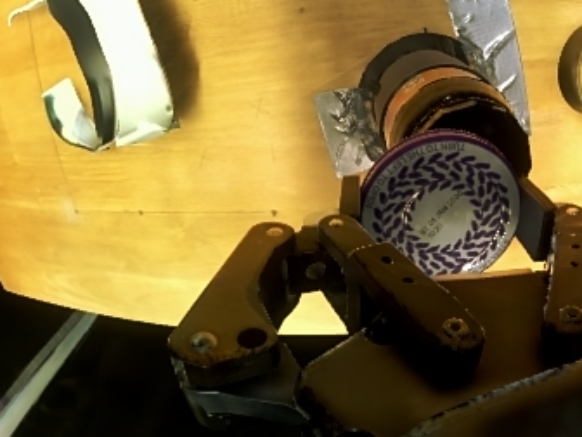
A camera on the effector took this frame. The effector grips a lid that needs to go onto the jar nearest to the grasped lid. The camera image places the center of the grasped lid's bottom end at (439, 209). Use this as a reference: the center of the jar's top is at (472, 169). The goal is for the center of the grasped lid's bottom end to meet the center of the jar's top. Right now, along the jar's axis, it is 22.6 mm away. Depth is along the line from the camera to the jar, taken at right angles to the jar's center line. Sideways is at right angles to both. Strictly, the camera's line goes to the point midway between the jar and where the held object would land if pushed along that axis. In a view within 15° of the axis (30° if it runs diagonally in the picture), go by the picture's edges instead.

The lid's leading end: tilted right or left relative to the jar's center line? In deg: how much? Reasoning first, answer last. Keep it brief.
Leading end at (439, 209)
10 mm back along its center line: (444, 220)
If it were straight, that would be at (443, 222)
The difference has a component of 0.9 px right
At about 2.66 px/mm, that's 0.9 / 2.66 = 0.3 mm
Its back end leans asin(0.3 / 10) = 2° that way, so its leading end points left
So: 2° left
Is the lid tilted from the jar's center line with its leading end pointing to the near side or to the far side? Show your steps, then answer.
If it were straight, the lid would be seen about 31° from end-on
It's seen about 28° from end-on
Its back end leans 31 - 28 = 3° to the near side, so its leading end points to the far side
So: far side
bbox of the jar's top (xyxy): [406, 104, 532, 226]
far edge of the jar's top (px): (495, 218)
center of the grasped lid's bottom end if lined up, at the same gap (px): (486, 190)
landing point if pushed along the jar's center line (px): (430, 185)
